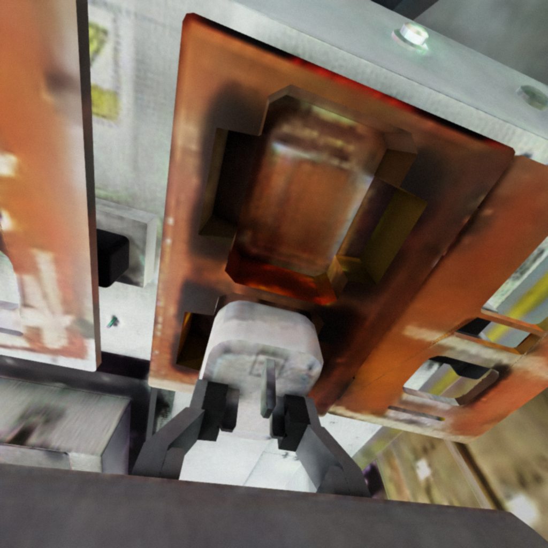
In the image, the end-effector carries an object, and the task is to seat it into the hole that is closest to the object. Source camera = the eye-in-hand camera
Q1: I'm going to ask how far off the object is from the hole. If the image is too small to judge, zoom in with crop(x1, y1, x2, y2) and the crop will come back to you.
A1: crop(90, 210, 380, 500)
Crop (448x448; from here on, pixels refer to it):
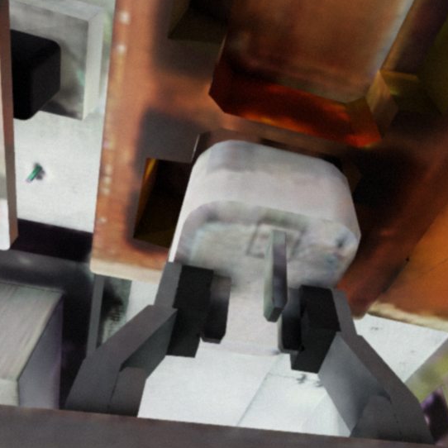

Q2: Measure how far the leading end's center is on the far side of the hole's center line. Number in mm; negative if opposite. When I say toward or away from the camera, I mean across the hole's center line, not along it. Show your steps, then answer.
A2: Leading end at (254, 221), hole at (254, 225)
Gap along the axis ≈ 1.2 mm
Pushed straight in, it lands at (254, 219)
Its miss has a component of 6.0 px to the near side
Scale that way ≈ 1.76 px/mm
Offset = 6.0 / 1.76 = 3.4 mm
Final answer: -3.4
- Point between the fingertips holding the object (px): (251, 287)
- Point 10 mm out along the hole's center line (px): (253, 246)
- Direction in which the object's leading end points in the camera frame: [-0.02, -0.50, 0.86]
